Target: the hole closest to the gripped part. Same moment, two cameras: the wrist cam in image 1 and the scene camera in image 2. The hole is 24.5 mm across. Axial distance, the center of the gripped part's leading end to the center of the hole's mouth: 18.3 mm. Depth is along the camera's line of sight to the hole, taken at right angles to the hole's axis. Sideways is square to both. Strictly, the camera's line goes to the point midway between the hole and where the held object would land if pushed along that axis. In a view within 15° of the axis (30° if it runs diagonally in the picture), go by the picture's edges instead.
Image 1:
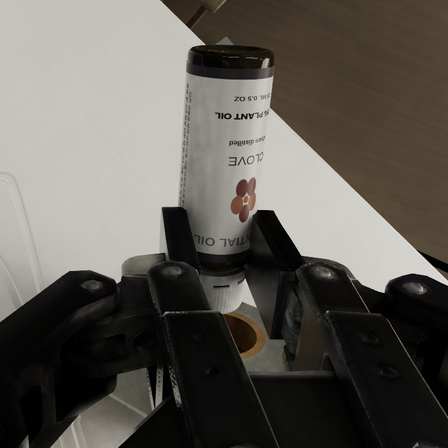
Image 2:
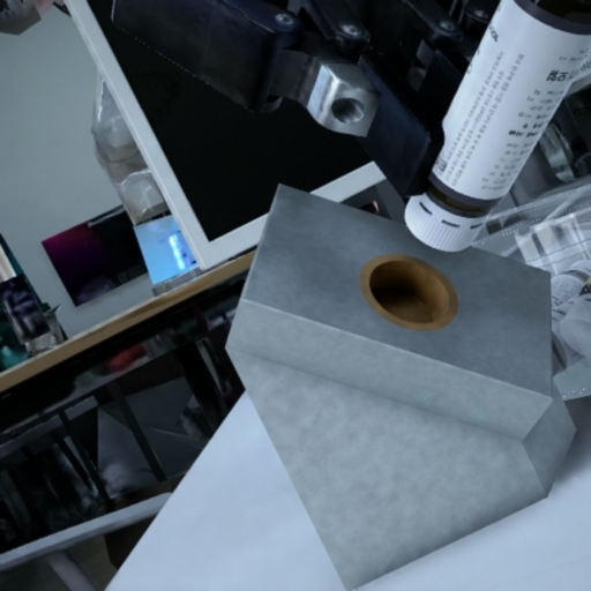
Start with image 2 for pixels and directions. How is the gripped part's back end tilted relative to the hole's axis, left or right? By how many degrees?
Right, 1°
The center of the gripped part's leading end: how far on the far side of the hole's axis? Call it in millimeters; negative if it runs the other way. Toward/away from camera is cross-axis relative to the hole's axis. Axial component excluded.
10.0
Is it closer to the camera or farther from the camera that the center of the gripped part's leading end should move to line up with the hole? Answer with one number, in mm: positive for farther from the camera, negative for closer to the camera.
-10.0
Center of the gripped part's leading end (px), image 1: [208, 298]
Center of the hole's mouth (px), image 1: [221, 332]
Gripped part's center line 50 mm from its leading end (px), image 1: [221, 149]
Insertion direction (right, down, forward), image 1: [-0.04, 0.92, 0.40]
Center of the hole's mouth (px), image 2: [409, 291]
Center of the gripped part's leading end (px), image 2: [438, 226]
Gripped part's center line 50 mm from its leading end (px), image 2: [514, 81]
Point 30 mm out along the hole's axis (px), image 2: [446, 216]
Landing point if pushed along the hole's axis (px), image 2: [416, 270]
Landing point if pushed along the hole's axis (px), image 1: [203, 344]
